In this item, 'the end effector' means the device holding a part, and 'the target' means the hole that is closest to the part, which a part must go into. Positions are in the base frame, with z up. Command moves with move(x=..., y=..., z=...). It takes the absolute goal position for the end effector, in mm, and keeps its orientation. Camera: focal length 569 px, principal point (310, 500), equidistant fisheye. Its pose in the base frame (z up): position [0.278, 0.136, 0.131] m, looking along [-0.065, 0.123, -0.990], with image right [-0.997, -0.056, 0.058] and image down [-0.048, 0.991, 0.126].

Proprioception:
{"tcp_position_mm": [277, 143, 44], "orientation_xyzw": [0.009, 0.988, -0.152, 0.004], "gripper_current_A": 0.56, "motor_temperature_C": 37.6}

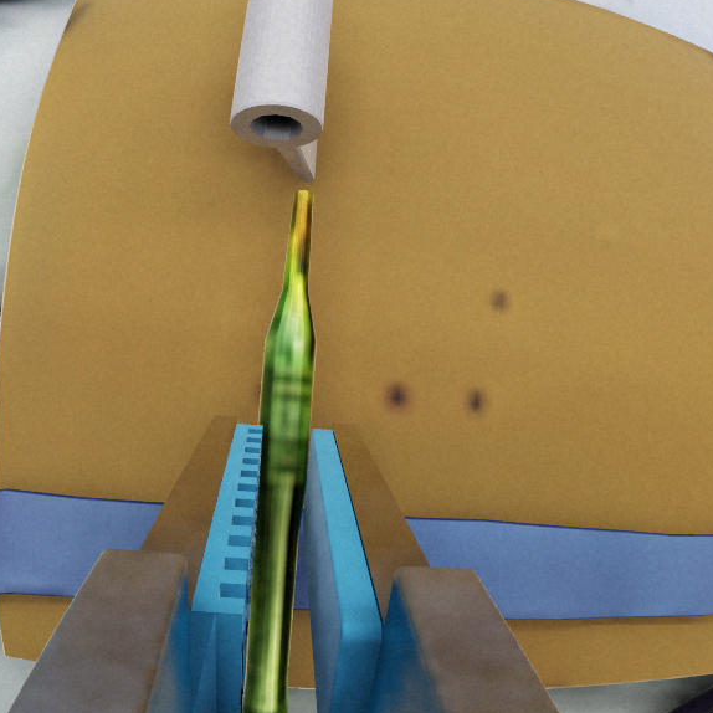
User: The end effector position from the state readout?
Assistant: [277, 143, 44]

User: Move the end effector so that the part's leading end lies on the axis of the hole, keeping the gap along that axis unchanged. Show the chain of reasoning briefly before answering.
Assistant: Now at [277, 143, 44]
Move by [6, 0, 0]
x: 277 + 6 = 283
y: 143 + 0 = 143
z: 44 + 0 = 44
Answer: move(x=283, y=143, z=44)
